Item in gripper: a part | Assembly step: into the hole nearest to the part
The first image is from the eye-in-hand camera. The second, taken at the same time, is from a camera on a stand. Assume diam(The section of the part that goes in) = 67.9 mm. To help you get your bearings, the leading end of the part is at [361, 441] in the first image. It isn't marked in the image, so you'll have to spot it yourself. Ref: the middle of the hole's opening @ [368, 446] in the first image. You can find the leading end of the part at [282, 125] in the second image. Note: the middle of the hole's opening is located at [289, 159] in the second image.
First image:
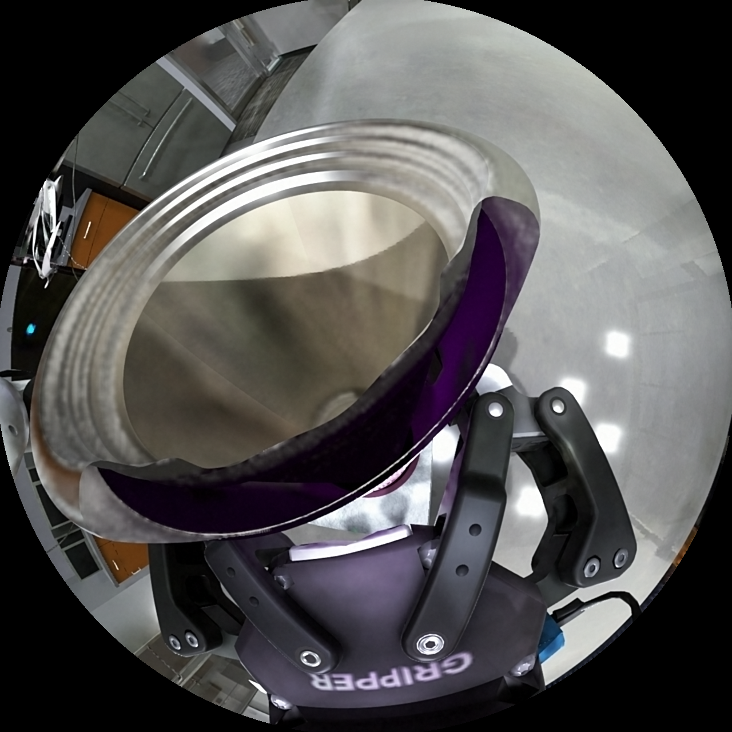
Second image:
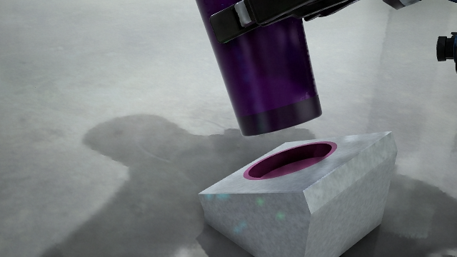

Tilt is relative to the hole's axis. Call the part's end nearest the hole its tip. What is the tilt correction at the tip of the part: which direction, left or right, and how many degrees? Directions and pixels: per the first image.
Right, 7°

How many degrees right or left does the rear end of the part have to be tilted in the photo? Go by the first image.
7° left.

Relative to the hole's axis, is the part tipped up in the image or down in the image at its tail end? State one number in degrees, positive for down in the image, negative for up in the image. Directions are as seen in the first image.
-1
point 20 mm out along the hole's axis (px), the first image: [361, 441]
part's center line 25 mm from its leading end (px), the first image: [355, 432]
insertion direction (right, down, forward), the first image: [0.24, 0.45, 0.86]
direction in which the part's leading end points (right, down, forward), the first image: [0.13, 0.48, 0.87]
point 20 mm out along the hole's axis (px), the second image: [281, 137]
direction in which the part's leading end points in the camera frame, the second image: [0.27, 0.96, 0.07]
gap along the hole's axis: 28.4 mm
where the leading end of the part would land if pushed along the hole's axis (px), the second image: [293, 158]
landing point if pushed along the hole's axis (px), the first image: [371, 448]

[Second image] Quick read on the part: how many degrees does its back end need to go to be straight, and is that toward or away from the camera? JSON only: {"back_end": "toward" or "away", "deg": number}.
{"back_end": "toward", "deg": 6}

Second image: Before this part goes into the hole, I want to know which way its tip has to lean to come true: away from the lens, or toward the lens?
Away from the lens
